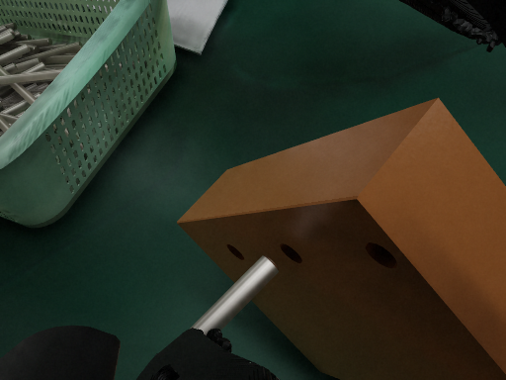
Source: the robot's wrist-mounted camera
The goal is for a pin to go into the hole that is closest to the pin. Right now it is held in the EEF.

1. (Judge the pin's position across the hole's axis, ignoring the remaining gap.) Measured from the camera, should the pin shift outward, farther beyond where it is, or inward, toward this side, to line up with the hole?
Outward

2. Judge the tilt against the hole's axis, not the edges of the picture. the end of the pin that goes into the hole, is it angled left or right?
right

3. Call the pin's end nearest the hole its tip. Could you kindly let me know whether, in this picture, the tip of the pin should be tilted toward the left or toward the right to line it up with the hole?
The tip should be tilted toward the left.

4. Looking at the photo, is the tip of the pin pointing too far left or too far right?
It's pointing too far right.

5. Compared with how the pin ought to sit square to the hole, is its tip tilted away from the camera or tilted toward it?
Toward it

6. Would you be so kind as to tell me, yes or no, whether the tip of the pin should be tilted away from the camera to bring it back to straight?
Yes

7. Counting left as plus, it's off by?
2 mm

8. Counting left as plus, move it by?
-2 mm

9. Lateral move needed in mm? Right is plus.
2 mm
